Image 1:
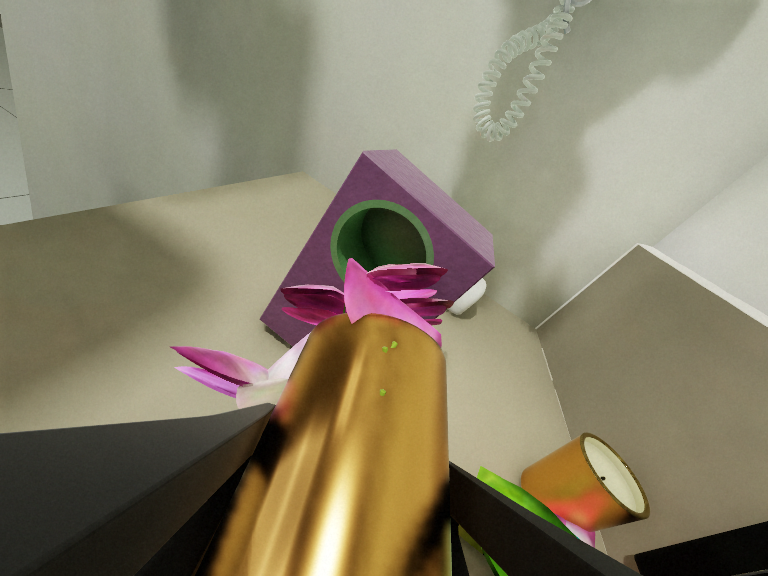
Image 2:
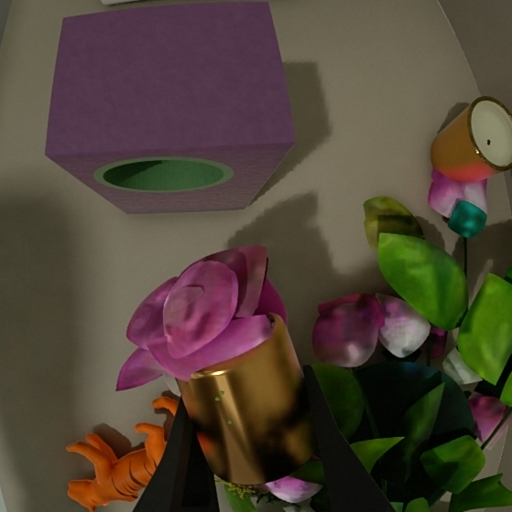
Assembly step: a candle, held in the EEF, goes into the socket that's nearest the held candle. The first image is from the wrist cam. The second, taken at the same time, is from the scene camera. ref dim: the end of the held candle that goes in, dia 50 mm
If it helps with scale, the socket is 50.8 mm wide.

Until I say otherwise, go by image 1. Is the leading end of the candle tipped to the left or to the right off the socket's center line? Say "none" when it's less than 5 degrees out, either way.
left

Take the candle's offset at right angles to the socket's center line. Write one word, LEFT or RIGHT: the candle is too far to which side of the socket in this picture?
RIGHT

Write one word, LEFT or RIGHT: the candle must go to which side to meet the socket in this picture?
LEFT

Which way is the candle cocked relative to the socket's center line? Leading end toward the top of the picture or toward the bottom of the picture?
up

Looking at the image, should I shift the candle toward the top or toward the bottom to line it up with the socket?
Shift it toward the top of the image.

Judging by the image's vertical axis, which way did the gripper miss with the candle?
Down

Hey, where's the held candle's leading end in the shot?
(376, 352)

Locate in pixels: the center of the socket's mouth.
(379, 255)

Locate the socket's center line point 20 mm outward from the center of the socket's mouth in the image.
(366, 268)

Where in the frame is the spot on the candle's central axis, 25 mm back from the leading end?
(360, 427)

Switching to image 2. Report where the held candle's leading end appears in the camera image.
(224, 335)

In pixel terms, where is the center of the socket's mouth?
(163, 177)

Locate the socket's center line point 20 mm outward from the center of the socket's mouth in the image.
(164, 225)

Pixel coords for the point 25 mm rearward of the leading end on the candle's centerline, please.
(242, 384)

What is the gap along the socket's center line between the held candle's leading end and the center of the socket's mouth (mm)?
65

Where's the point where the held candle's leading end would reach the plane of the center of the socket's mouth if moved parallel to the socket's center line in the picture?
(218, 173)

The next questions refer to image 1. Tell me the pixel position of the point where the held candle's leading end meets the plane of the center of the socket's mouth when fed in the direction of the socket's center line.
(415, 278)
